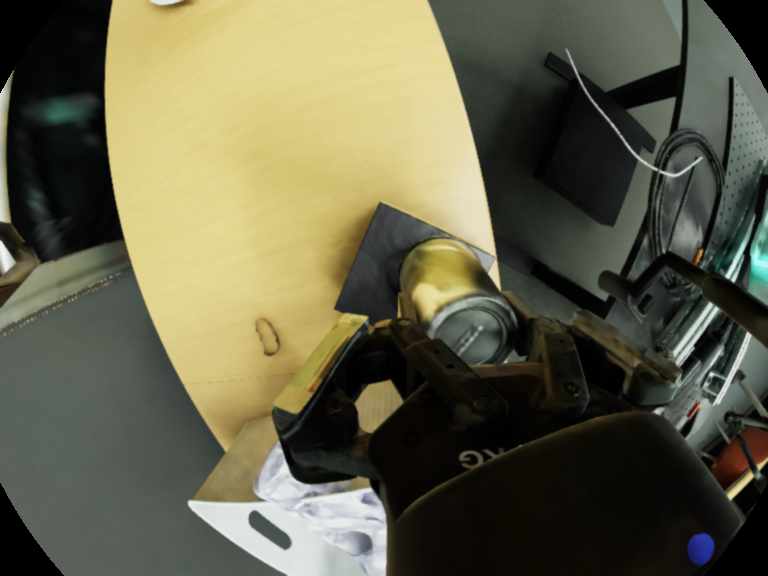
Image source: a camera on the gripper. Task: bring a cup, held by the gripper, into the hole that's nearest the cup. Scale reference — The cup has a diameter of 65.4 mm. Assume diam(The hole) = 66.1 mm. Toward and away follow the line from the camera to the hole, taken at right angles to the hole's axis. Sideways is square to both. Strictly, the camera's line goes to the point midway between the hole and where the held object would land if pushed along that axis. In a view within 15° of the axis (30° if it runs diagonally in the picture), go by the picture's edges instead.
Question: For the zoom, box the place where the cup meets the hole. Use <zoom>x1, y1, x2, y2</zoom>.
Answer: <zoom>340, 170, 520, 350</zoom>
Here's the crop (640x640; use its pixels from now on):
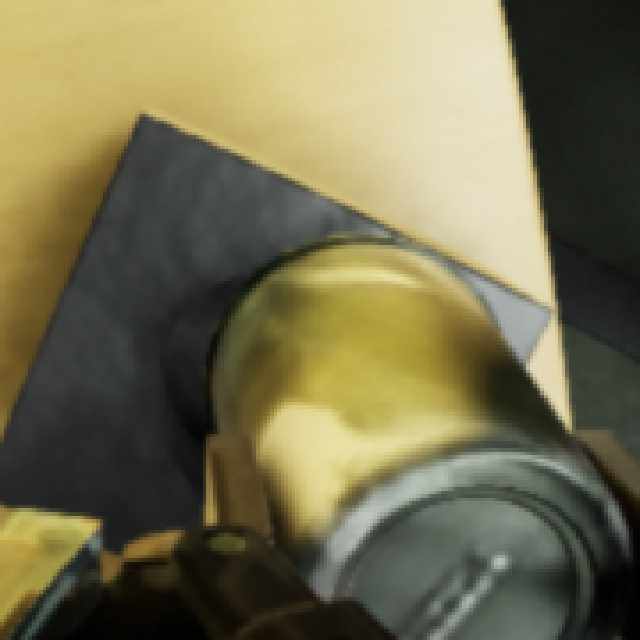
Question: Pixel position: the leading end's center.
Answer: (358, 384)
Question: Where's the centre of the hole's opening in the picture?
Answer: (296, 400)
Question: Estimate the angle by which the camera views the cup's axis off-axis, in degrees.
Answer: 21 deg
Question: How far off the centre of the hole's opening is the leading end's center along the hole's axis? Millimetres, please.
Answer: Can't tell exactly from this far: probably 19 to 44 mm. A closer look would settle it.
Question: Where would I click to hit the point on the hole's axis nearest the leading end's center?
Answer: (304, 431)
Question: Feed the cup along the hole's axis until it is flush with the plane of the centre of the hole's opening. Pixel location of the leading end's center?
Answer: (345, 357)
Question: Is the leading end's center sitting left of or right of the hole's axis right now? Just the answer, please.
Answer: right
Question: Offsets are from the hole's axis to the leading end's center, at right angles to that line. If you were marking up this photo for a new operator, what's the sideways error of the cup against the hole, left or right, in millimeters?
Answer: Right, 14 mm
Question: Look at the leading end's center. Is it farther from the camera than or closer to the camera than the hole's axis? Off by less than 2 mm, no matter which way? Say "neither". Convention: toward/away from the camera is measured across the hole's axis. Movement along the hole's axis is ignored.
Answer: closer
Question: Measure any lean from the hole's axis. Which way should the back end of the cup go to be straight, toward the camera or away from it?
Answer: Toward the camera, by 3°.
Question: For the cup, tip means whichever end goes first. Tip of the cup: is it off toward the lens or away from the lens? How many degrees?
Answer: Toward the lens, 3°
